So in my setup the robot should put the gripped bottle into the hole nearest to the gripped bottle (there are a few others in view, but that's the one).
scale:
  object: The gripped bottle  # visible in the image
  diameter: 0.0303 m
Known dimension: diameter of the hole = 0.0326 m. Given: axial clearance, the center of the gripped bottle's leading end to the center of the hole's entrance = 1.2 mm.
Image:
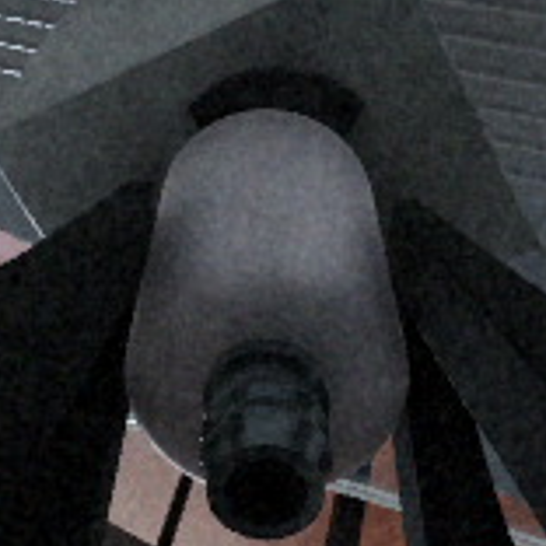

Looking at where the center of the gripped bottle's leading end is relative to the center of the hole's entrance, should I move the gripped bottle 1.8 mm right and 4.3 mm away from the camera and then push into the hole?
No. That move goes the wrong way. Shift the gripped bottle 1.8 mm right and 4.3 mm towards the camera. Then push it straight in.
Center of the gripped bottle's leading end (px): (266, 200)
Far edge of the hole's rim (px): (280, 266)
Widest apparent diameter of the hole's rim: 223 px
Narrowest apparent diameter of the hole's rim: 199 px
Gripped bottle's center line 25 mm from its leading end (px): (266, 311)
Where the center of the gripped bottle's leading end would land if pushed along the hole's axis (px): (266, 196)
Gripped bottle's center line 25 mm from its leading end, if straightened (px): (268, 312)
